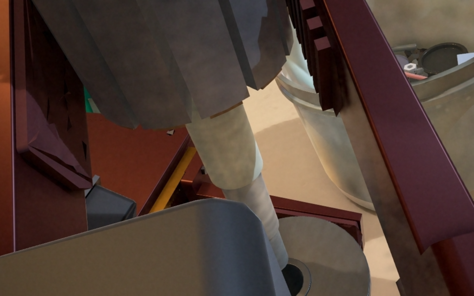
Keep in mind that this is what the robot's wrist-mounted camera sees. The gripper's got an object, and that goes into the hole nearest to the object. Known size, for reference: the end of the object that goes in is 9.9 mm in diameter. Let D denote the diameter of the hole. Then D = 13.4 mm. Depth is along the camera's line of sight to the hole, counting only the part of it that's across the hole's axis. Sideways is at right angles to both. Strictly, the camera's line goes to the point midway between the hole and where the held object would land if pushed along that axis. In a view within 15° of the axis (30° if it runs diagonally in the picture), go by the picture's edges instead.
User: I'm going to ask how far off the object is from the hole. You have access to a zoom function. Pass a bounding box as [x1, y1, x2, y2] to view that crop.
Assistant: [220, 186, 330, 296]
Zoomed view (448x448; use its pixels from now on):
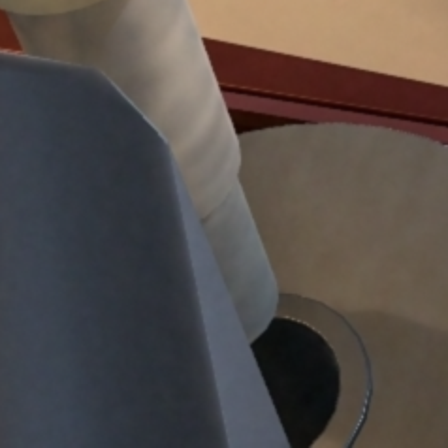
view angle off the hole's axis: 37 degrees
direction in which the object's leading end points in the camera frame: [0.28, 0.72, 0.64]
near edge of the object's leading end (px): (247,353)

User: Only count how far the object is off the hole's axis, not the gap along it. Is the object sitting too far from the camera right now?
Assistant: Yes

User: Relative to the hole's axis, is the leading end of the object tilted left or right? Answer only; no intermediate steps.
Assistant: left

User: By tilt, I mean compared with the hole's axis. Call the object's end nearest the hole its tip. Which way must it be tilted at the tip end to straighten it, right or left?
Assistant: right
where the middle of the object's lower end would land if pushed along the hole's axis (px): (231,325)

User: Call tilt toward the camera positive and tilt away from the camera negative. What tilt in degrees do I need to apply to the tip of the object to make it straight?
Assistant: +4°

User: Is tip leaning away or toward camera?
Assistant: away
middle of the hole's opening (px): (255,392)
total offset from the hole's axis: 7.0 mm
